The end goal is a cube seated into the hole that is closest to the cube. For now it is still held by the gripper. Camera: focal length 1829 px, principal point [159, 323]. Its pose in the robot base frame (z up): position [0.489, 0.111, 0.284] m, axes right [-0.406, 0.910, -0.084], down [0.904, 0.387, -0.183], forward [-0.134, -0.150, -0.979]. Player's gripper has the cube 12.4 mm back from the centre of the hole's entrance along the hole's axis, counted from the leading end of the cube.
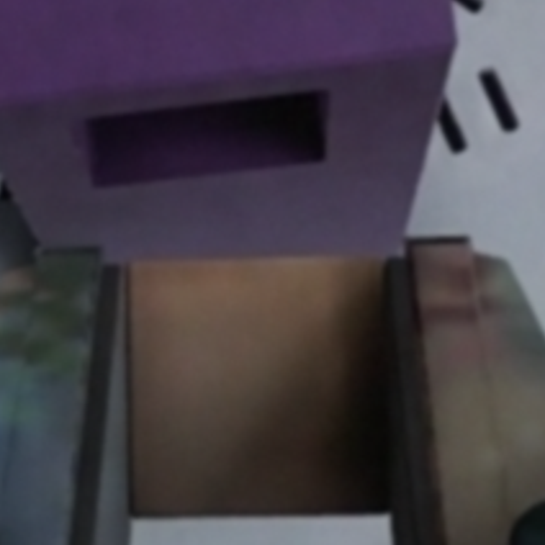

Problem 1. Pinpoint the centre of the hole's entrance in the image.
[203, 142]
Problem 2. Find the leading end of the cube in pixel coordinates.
[255, 272]
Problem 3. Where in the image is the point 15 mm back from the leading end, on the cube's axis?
[259, 458]
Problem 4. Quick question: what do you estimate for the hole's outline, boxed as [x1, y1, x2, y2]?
[64, 88, 329, 188]
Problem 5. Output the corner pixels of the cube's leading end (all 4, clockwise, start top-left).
[124, 260], [384, 254], [371, 282], [143, 287]
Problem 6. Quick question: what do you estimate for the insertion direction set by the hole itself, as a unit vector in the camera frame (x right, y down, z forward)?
[-0.10, -0.98, 0.19]
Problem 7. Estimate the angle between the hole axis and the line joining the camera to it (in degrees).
73.5 deg
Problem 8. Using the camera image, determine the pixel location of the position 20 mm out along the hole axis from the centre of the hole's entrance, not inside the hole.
[228, 375]
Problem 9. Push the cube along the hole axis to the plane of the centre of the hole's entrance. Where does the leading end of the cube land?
[238, 124]
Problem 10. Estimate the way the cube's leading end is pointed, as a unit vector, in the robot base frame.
[-0.91, -0.41, 0.10]
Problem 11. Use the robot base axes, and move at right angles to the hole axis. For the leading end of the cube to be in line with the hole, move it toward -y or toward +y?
-y
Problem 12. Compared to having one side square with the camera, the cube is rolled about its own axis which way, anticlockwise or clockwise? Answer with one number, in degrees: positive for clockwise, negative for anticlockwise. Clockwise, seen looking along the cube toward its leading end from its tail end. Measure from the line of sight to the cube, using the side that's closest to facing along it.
-0.6
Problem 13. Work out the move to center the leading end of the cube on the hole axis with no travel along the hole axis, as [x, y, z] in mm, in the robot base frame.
[1.6, -2.7, -3.8]
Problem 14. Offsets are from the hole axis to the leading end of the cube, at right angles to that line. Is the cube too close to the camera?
Yes.
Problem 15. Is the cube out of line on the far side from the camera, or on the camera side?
On the camera side, 4 mm.
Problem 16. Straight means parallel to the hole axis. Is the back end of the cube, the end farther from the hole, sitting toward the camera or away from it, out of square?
Away from it
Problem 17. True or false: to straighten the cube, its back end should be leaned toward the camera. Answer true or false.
true
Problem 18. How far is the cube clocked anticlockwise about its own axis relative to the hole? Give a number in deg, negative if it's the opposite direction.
0.0
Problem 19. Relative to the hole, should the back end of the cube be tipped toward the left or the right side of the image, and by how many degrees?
Toward the right side, 5.3 degrees
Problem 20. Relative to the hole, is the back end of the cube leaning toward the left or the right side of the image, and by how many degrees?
Toward the left side, 5.3 degrees
